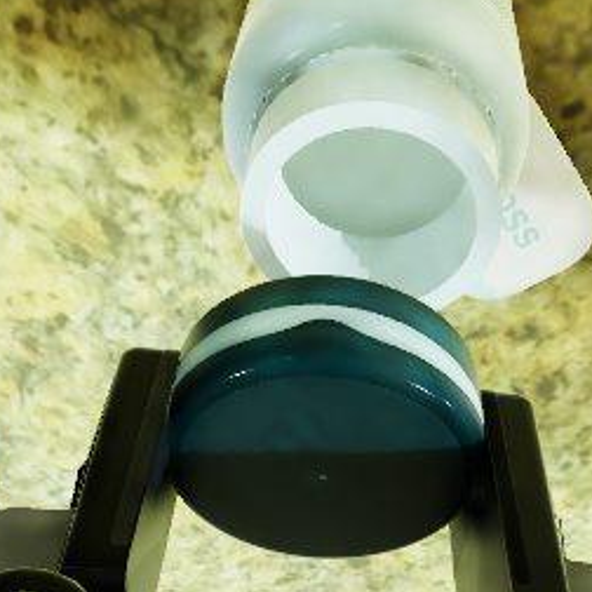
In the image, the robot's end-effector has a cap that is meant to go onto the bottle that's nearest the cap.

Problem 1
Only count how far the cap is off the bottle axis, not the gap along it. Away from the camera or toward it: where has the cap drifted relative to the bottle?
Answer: Away from it

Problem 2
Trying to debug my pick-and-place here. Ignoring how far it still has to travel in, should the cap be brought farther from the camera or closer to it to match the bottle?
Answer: Closer

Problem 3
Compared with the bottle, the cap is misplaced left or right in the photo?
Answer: Left

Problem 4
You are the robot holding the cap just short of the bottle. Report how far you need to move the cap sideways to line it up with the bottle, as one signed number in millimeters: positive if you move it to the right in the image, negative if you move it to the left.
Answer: +3.9 mm

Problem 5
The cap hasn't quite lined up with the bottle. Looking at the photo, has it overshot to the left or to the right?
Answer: It has overshot to the left.
